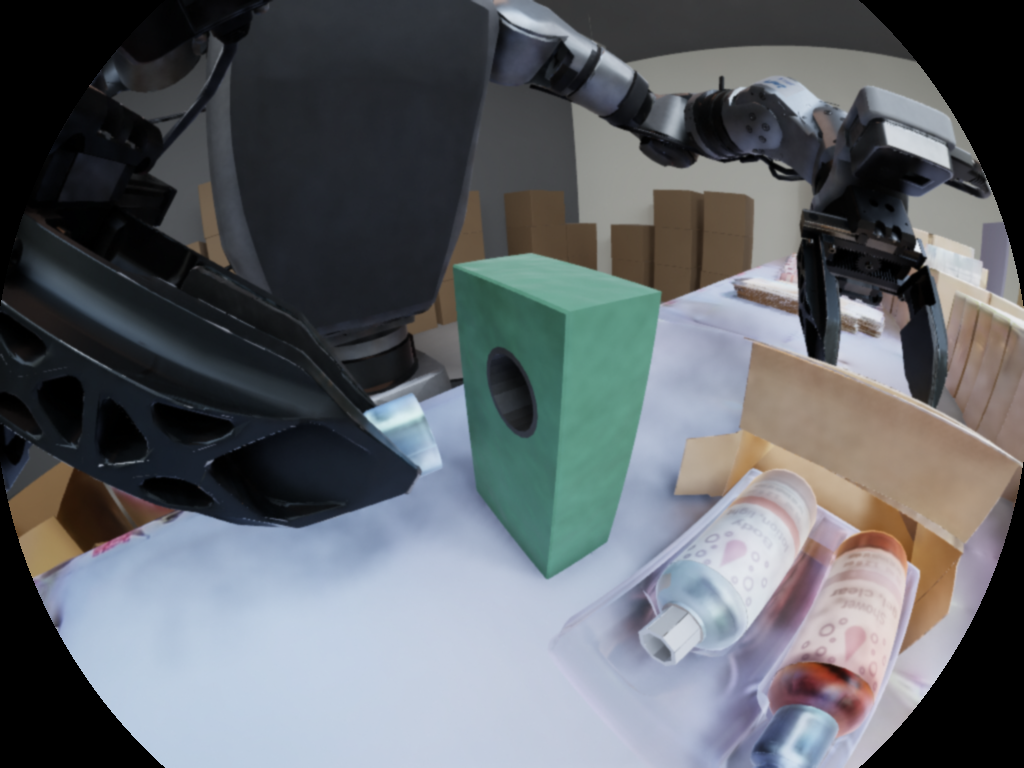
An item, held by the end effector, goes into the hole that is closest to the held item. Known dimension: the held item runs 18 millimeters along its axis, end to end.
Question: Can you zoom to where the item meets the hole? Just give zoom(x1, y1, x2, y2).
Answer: zoom(350, 340, 550, 540)
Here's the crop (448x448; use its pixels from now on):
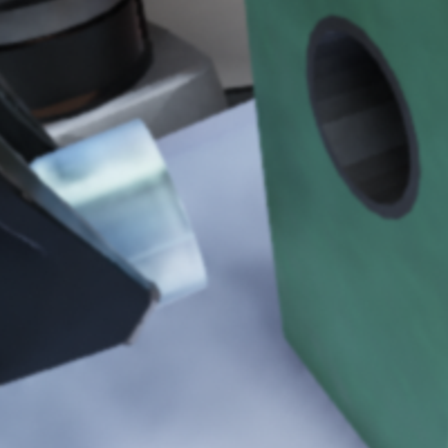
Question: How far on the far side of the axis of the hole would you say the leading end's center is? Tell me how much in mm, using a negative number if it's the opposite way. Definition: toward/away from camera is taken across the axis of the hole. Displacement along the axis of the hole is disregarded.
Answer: 0.9
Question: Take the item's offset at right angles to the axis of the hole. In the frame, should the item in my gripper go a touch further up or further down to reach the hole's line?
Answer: up
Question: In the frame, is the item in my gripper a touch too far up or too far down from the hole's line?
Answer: down
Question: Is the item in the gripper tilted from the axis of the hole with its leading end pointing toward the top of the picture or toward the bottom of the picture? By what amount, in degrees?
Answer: Up, 3°
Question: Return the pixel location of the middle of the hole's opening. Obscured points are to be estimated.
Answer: (357, 119)
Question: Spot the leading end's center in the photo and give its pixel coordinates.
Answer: (171, 202)
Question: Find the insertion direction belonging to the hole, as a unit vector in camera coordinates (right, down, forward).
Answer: [0.85, -0.29, 0.44]
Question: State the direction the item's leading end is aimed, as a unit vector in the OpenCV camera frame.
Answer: [0.85, -0.34, 0.39]
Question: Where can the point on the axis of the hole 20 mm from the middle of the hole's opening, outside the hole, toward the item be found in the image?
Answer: (175, 183)
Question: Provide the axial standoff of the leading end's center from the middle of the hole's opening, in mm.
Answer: 20.8 mm
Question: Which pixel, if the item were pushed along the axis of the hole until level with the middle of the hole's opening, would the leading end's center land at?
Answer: (359, 134)
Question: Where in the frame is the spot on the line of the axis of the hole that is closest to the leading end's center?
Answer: (167, 185)
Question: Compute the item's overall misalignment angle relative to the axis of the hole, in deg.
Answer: 4°
